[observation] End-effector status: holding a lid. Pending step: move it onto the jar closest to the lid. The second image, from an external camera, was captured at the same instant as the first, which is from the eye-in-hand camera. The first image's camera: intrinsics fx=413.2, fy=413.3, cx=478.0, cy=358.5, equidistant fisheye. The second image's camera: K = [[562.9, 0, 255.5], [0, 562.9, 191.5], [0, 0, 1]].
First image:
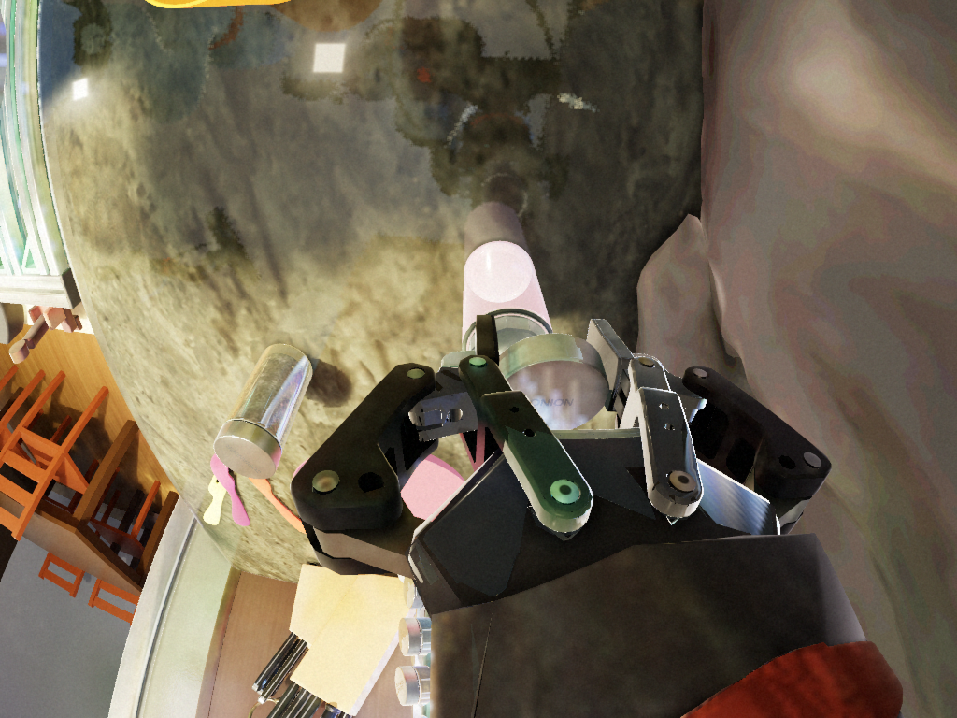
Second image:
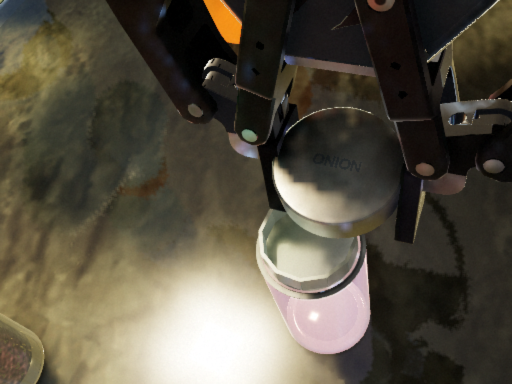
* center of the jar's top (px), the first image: (510,362)
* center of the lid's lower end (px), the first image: (546,375)
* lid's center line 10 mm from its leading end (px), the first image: (550,395)
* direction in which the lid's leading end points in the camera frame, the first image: [-0.02, -0.71, 0.70]
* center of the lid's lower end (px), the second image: (340,179)
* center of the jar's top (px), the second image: (307,234)
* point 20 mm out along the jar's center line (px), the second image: (300,209)
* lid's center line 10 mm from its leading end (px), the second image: (337,166)
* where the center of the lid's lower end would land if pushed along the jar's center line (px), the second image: (344,211)
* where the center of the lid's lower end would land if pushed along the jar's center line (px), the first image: (538,339)
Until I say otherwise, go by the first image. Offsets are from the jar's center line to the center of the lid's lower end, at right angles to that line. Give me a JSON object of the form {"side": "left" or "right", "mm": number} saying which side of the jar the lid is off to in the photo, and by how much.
{"side": "right", "mm": 13.5}
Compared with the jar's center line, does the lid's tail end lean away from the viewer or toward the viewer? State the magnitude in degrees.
away, 6 deg
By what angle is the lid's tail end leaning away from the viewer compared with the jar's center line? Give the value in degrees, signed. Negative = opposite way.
+6
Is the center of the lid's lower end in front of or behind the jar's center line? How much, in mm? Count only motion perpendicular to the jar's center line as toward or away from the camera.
in front, 10.0 mm
